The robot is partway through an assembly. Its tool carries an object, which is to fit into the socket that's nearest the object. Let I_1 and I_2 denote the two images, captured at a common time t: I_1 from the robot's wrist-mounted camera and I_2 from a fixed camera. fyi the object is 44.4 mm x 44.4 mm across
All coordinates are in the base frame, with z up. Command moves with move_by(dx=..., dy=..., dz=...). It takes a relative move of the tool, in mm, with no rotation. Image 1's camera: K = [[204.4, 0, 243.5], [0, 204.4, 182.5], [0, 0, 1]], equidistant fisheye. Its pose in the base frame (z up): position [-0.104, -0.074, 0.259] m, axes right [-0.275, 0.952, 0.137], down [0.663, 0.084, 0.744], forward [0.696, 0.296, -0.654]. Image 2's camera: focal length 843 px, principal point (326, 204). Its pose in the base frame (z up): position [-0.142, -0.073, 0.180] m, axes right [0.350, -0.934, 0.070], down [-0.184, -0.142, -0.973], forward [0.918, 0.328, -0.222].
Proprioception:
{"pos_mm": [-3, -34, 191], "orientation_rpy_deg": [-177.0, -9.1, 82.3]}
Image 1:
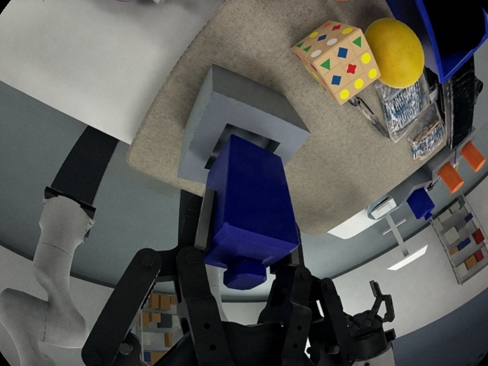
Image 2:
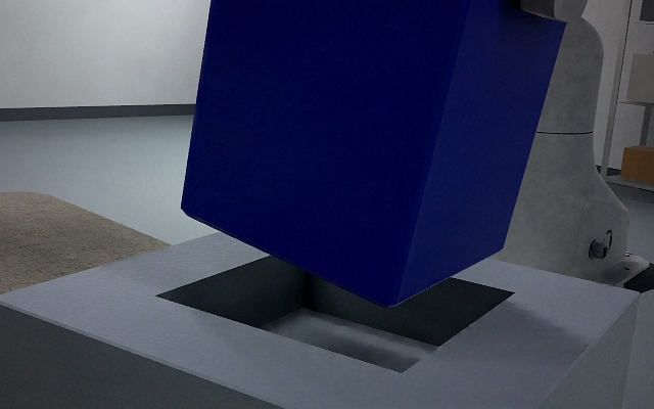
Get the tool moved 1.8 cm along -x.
move_by(dx=-18, dy=0, dz=0)

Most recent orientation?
[-177.0, -9.1, 82.3]
